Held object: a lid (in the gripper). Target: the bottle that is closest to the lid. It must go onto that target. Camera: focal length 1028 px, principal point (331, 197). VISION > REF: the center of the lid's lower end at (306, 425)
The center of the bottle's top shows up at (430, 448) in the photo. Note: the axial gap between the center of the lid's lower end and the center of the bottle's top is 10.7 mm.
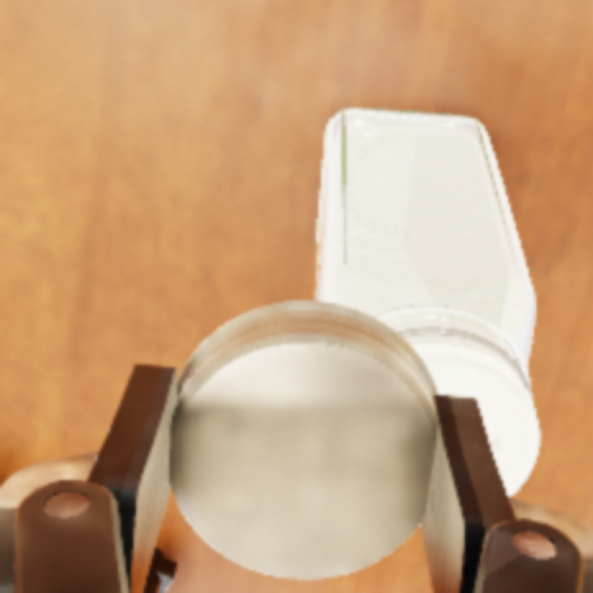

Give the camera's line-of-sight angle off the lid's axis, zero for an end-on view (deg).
29

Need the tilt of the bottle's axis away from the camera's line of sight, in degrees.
43

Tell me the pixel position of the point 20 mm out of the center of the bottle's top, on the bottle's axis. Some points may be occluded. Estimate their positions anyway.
(439, 533)

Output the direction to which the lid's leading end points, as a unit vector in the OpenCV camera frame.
[0.00, -0.28, 0.96]

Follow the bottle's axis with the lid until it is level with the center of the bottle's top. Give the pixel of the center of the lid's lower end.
(308, 383)

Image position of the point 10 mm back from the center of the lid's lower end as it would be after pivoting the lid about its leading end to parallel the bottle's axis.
(304, 468)

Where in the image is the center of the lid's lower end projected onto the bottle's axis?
(435, 491)

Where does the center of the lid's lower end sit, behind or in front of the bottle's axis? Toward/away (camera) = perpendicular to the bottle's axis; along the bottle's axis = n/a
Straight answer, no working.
In front

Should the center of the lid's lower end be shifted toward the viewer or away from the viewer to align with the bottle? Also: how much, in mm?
16 mm away

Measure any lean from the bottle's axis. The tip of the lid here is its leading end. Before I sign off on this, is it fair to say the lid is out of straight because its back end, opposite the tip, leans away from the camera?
No

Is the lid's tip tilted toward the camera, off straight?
No.
